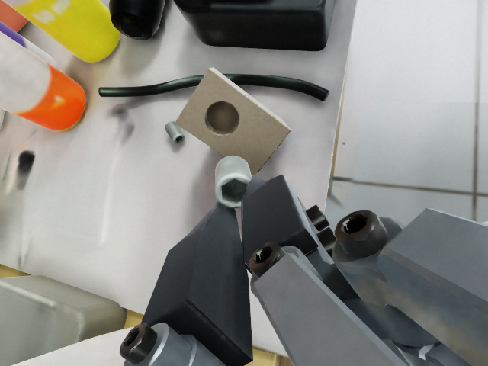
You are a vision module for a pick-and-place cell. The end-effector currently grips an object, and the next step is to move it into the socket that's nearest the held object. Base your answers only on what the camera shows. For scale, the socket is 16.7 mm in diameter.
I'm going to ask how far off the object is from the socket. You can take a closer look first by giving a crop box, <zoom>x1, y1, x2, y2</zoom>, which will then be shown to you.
<zoom>150, 50, 320, 220</zoom>
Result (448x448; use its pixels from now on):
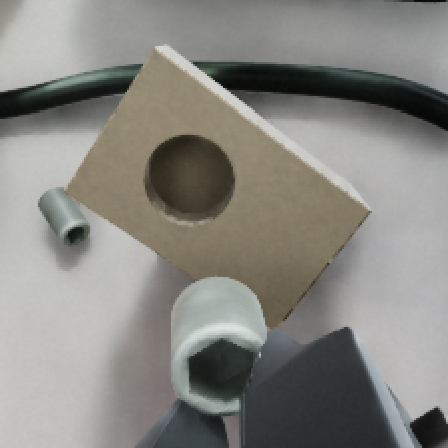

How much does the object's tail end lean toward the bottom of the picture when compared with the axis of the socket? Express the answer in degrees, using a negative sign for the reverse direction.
4.7

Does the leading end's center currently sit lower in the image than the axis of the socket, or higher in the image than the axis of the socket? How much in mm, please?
Lower, 14.6 mm

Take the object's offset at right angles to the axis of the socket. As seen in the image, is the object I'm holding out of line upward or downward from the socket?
downward
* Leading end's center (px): (216, 317)
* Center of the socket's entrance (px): (189, 181)
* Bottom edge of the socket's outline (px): (190, 226)
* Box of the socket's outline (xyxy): [143, 133, 234, 226]
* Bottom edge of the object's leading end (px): (217, 357)
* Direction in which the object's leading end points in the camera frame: [-0.08, -0.46, 0.88]
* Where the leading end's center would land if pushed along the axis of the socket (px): (219, 257)
